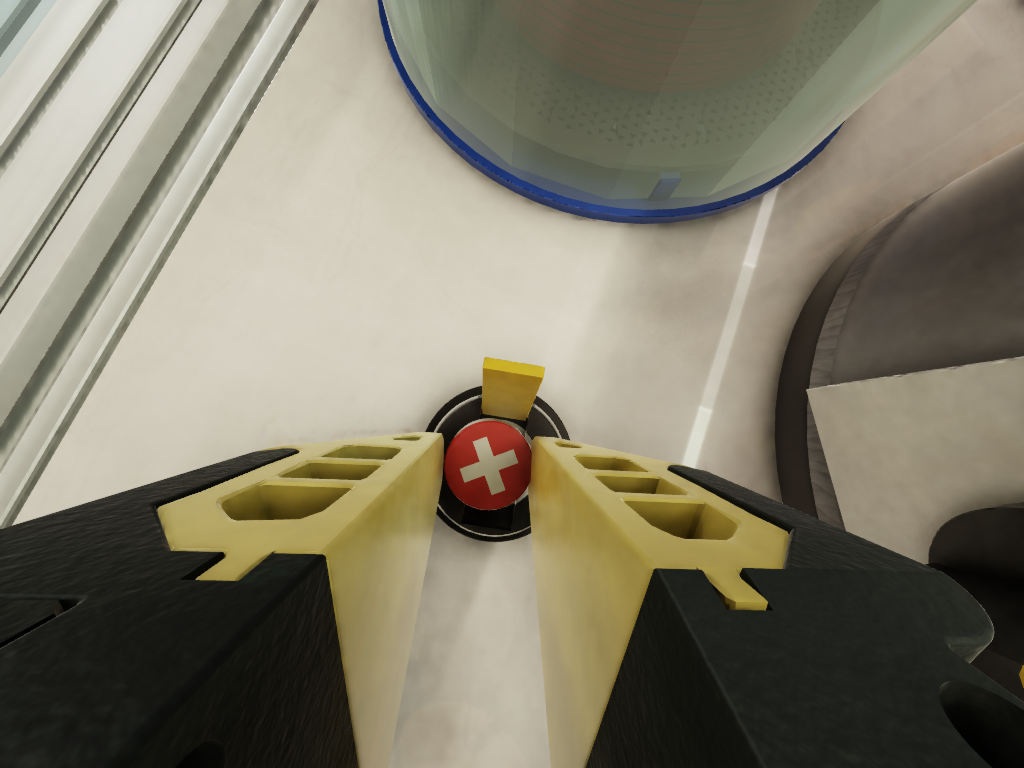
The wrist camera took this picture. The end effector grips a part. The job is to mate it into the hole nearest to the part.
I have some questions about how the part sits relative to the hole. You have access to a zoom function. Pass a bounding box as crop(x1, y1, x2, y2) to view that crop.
crop(370, 320, 640, 590)
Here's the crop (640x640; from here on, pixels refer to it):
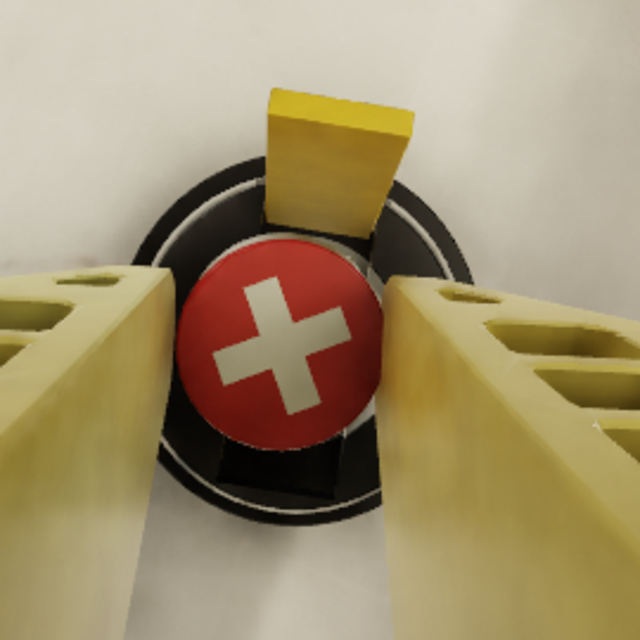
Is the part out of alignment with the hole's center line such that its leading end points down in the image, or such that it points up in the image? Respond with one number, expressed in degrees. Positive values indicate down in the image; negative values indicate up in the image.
-8
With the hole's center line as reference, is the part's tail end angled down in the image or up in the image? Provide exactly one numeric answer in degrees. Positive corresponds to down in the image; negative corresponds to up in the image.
8
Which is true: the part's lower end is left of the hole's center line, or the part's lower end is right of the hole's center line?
Left
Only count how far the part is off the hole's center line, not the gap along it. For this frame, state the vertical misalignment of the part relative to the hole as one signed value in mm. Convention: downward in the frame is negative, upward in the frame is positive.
+4.1 mm
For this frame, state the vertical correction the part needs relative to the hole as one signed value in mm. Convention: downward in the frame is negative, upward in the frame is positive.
-4.1 mm
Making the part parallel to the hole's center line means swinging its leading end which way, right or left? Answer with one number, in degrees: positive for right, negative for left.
2
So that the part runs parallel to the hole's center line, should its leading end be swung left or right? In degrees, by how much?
Right, 2°
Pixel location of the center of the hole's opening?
(298, 355)
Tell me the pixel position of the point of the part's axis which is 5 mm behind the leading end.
(282, 339)
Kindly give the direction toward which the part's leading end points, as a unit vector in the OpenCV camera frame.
[-0.07, 0.00, 1.00]
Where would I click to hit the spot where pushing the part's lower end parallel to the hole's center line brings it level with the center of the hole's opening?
(284, 322)
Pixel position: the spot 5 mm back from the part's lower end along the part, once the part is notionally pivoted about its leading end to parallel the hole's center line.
(281, 332)
